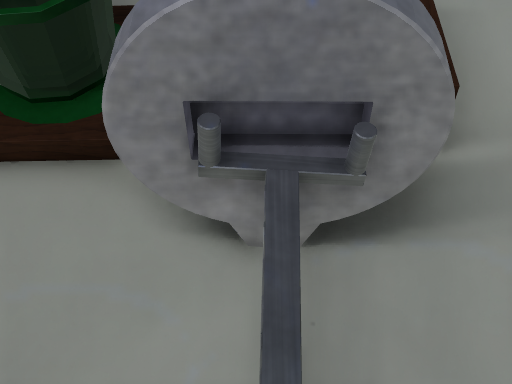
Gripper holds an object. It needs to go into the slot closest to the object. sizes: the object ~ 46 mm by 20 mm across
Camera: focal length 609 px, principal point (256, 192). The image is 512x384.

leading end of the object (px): (284, 142)
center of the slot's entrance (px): (276, 132)
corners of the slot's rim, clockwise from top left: (182, 100), (373, 101), (361, 160), (191, 159)
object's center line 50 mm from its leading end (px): (283, 311)
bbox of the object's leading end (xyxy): [198, 111, 376, 170]
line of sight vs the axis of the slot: 47 degrees
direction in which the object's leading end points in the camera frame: [0.03, -0.80, 0.60]
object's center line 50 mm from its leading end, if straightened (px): (286, 311)
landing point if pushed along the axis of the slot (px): (284, 132)
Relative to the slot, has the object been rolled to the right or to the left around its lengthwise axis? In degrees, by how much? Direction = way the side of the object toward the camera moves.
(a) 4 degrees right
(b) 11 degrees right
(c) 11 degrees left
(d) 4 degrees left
a
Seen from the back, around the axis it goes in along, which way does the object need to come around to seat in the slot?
Counterclockwise
